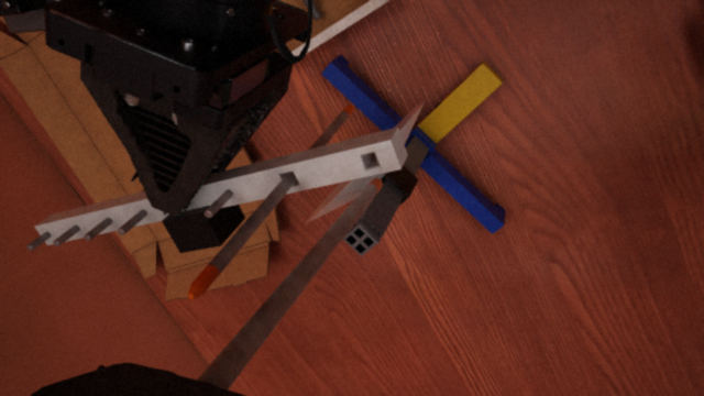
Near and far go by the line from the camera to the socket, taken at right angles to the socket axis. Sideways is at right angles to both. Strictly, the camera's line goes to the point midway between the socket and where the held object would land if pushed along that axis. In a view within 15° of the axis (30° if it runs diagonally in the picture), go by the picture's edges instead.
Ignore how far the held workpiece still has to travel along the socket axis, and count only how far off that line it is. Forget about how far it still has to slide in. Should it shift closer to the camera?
Yes

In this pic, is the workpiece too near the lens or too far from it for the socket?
Too far

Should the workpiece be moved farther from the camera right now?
No

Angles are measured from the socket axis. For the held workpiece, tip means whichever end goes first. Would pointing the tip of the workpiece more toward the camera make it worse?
No

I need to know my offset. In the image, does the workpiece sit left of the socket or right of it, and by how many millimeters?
Right of it, 7.6 mm
